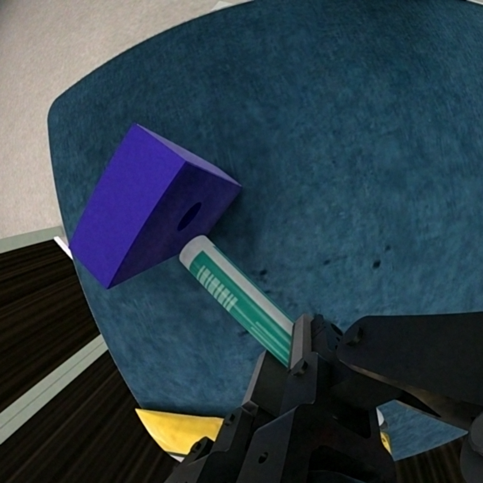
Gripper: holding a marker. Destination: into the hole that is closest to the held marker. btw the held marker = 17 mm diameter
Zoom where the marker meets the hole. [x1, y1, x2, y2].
[80, 150, 300, 370]
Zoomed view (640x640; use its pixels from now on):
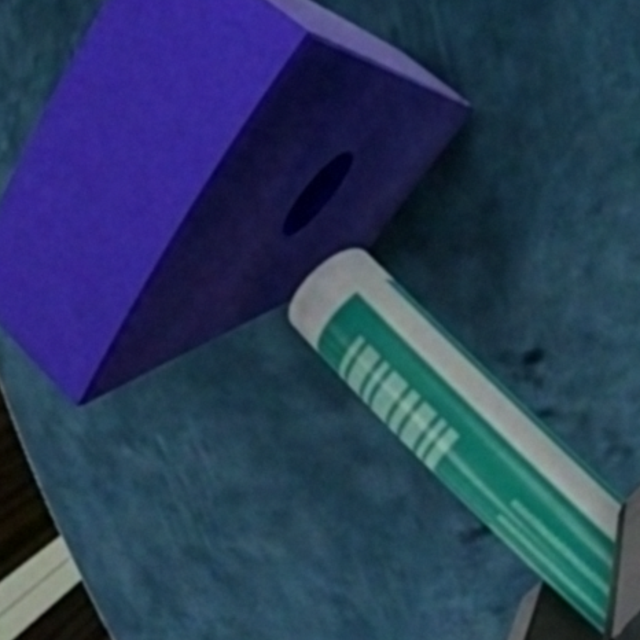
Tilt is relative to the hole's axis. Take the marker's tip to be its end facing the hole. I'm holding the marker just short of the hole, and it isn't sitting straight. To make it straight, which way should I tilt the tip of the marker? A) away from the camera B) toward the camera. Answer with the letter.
B
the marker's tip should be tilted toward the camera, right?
yes
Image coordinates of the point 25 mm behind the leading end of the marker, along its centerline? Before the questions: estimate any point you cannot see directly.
(431, 392)
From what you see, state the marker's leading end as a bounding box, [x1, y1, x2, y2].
[287, 247, 366, 324]
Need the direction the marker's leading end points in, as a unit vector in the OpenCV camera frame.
[-0.70, -0.65, 0.29]
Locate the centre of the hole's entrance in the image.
(318, 194)
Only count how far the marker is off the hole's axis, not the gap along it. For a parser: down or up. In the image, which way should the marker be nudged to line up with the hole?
up
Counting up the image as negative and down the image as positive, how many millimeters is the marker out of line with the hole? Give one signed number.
+11.0 mm
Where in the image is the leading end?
(327, 286)
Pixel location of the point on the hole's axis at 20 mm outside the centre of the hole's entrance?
(408, 267)
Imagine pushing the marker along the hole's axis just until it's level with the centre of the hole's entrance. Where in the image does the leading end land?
(274, 242)
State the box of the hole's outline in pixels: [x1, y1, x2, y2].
[282, 151, 353, 236]
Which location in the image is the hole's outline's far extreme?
(326, 203)
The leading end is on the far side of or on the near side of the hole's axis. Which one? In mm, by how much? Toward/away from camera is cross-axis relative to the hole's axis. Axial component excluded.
2.3 mm to the near side
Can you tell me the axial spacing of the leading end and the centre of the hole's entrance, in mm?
11.8
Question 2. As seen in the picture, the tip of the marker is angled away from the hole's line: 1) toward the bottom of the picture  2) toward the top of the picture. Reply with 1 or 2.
2
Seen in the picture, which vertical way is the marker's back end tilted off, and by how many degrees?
Down, 5°
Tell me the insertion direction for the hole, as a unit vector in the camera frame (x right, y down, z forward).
[-0.78, -0.63, 0.03]
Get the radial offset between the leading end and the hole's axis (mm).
11.2
